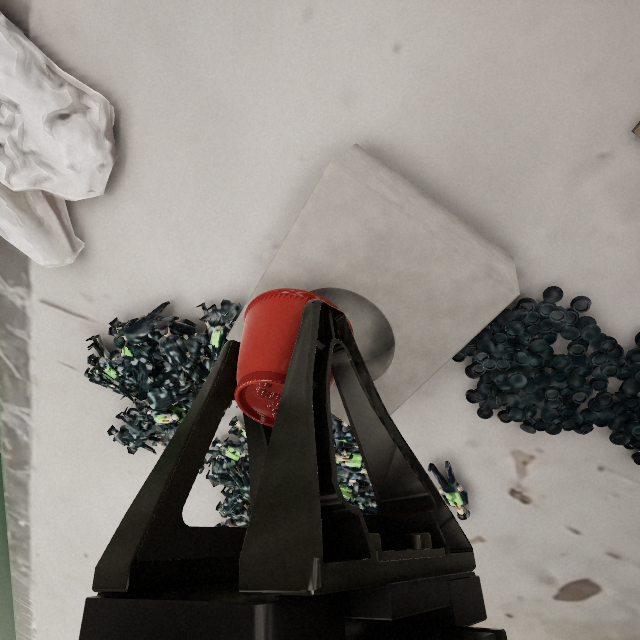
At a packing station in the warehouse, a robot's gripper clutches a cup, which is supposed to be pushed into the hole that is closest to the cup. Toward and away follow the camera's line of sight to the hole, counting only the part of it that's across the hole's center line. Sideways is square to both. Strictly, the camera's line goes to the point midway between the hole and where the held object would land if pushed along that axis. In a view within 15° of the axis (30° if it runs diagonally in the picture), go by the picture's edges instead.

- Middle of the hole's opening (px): (337, 340)
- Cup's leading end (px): (298, 330)
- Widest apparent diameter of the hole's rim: 116 px
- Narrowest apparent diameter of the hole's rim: 94 px
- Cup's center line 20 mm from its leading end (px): (284, 375)
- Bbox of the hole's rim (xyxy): [283, 287, 394, 387]
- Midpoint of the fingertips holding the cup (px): (281, 328)
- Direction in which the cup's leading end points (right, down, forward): [0.20, -0.69, 0.69]
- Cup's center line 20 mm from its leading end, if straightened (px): (276, 361)
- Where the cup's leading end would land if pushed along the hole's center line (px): (309, 315)
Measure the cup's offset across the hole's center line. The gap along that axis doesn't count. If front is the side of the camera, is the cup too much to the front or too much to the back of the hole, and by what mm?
Too much to the front, 2.8 mm.
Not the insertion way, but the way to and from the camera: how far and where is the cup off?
2.8 mm too close to the camera
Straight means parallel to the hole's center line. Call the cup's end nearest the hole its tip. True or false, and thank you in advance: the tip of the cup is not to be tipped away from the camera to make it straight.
False
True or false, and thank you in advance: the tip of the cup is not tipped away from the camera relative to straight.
True
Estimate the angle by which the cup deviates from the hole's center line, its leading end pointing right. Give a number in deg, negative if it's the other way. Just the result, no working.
-12
